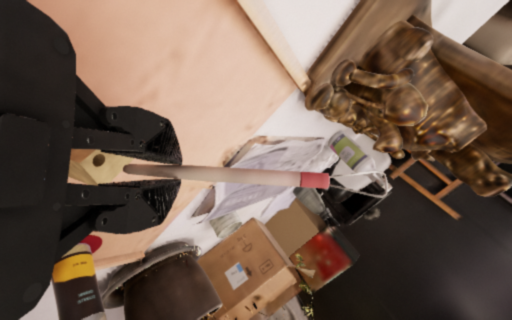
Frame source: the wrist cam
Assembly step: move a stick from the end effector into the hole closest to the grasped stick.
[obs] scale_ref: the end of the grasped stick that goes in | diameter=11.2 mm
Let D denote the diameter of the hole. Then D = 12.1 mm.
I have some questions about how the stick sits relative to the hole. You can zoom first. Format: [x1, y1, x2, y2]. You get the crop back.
[60, 100, 170, 210]
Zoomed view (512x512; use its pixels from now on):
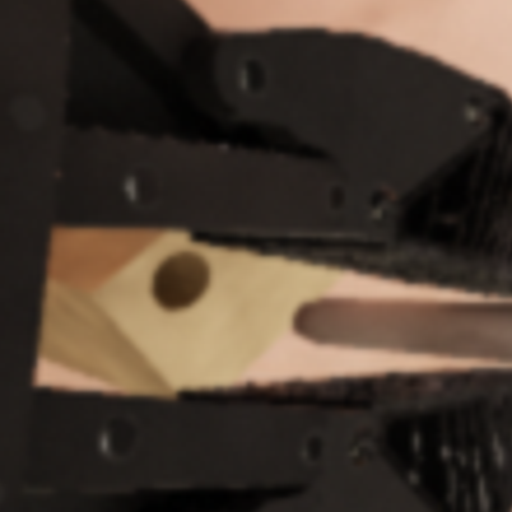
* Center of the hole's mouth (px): (181,281)
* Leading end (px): (303,320)
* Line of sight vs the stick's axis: 56°
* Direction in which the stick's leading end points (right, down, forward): [-1.00, -0.05, 0.07]
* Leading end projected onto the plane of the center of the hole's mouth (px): (171,274)
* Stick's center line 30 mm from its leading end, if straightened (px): (438,367)
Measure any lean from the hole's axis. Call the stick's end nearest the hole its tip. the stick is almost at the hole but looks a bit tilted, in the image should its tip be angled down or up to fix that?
its tip should be angled up.
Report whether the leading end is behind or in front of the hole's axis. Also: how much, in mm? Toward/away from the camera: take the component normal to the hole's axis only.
In front, 3 mm
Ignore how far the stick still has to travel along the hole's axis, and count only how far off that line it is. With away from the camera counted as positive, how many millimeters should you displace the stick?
3 mm
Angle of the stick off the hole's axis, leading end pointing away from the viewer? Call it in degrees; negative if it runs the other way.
-7
